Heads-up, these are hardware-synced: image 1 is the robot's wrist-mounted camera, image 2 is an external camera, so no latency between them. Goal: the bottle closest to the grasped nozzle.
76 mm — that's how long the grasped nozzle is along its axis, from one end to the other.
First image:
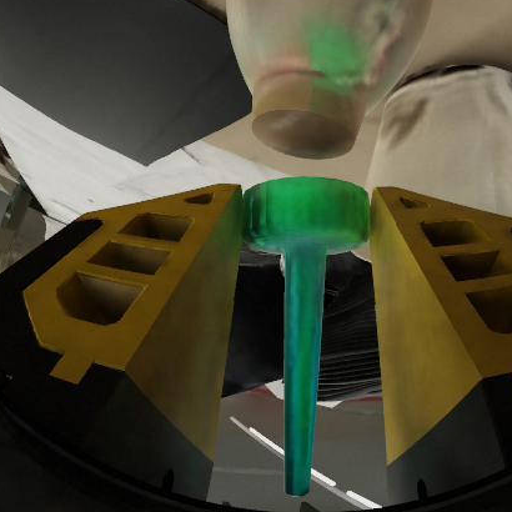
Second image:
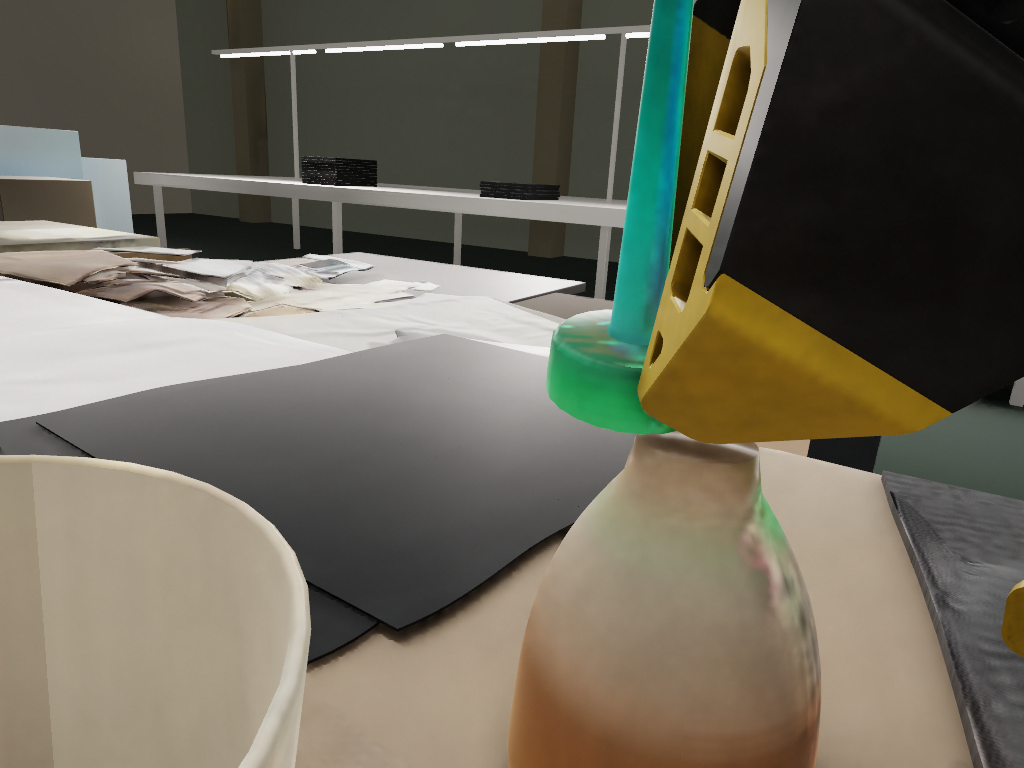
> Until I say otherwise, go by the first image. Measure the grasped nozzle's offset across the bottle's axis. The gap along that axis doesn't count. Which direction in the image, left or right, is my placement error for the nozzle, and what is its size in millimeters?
Right, 3 mm
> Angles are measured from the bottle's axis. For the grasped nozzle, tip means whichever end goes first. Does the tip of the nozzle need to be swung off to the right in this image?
Yes.
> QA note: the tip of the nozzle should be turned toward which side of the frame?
Right
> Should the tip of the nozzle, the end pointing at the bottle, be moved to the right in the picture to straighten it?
Yes
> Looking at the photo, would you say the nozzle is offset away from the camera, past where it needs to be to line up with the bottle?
Yes
